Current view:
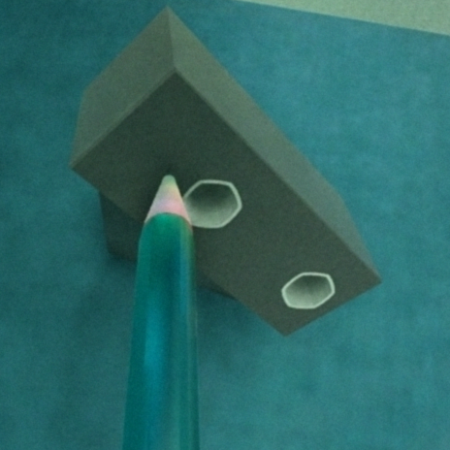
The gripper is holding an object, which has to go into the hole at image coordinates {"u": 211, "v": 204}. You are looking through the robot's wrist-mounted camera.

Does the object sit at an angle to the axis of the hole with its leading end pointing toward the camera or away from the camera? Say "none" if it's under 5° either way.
none
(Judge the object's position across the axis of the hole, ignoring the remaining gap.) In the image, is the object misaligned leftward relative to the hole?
Yes
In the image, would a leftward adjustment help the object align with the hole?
No
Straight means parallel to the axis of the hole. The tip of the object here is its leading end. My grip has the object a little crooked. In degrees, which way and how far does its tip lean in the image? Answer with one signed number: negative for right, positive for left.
-3.3°
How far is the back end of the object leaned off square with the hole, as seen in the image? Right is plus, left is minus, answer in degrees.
-3.3°
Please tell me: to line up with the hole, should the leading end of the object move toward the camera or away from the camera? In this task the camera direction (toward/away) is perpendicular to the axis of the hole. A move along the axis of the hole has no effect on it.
away
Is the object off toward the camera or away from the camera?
toward the camera
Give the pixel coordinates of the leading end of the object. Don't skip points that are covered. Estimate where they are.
(169, 169)
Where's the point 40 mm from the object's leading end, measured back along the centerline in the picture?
(162, 386)
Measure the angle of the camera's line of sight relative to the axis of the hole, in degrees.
36.6°
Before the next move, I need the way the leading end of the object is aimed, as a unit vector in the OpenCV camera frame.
[0.04, -0.68, 0.74]
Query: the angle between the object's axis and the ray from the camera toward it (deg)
33.6°
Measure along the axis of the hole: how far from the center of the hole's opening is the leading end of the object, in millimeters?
1.2 mm
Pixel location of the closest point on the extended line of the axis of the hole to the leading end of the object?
(211, 208)
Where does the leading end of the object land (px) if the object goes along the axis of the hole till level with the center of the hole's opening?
(168, 165)
